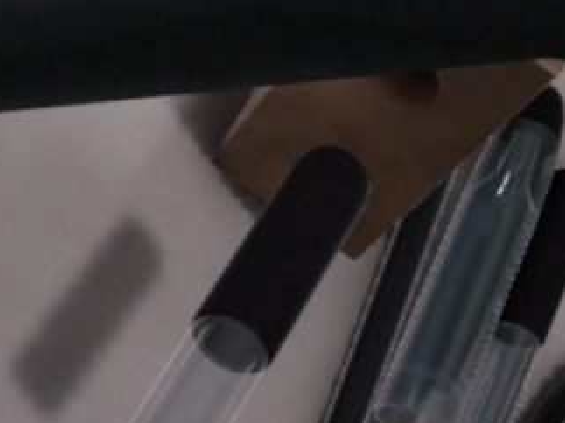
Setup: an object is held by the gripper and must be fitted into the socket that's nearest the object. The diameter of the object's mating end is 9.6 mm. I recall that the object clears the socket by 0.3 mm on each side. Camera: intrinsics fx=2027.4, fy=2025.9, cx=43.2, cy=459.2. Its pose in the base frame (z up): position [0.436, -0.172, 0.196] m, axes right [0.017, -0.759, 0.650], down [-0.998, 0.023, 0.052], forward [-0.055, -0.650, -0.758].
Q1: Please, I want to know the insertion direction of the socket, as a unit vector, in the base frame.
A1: [0.77, -0.63, 0.00]
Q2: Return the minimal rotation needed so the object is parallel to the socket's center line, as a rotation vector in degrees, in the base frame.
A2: [-4, -5, 6]
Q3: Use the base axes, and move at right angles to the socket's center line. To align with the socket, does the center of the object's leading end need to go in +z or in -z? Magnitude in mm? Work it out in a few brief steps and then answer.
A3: Move right ≈ 0.3 mm, along [-0.50, -0.60, 0.62]
Move away from the camera ≈ 0.5 mm, along [-0.40, -0.48, -0.78]
z: 0.3 × 0.62 + 0.5 × -0.78 = -0.2 mm
Answer: 0.2 mm -z
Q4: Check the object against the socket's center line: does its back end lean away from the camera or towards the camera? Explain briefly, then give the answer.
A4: If it were straight, the object would be seen about 57° from end-on
It's seen about 48° from end-on
Its back end leans 57 - 48 = 9° towards the camera, so its leading end points away from the camera
Answer: towards
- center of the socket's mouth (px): x=398, y=74
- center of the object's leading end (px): x=337, y=171
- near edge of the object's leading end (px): x=351, y=147
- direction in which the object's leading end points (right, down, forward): [0.47, -0.72, 0.51]
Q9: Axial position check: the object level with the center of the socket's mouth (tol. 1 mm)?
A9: no
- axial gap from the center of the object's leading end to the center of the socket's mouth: 15.9 mm
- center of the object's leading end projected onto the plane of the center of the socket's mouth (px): x=397, y=71
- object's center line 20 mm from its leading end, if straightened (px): x=257, y=304
